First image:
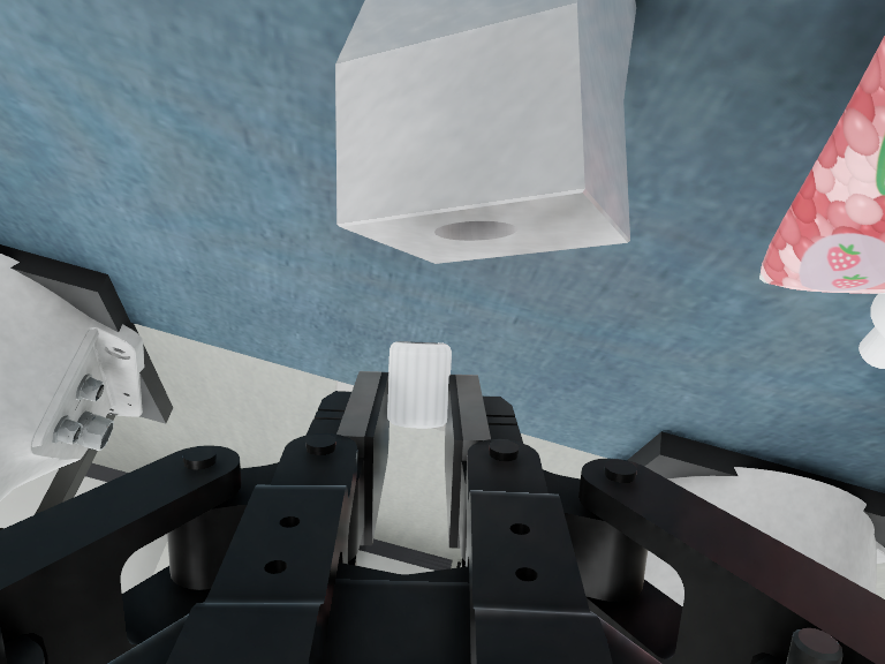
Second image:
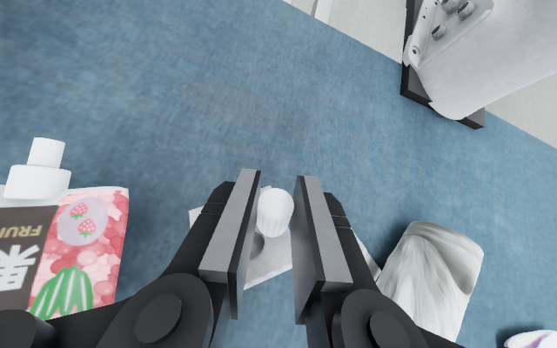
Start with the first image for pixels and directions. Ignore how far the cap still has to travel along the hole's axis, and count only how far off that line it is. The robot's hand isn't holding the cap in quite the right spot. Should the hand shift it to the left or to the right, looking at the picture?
It should shift it to the right.

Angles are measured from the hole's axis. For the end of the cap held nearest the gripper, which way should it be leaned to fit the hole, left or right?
right

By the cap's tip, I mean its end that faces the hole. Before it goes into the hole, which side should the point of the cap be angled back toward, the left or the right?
It should be angled back toward the left.

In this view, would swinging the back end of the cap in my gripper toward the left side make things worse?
Yes

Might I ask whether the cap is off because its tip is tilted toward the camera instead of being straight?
Yes

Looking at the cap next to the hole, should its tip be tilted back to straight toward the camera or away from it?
Its tip should be tilted back away from the camera.

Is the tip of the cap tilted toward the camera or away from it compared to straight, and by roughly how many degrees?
Toward the camera, 6°

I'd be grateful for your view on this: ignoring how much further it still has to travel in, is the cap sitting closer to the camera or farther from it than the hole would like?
farther

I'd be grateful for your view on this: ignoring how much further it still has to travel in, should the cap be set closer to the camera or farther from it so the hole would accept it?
closer
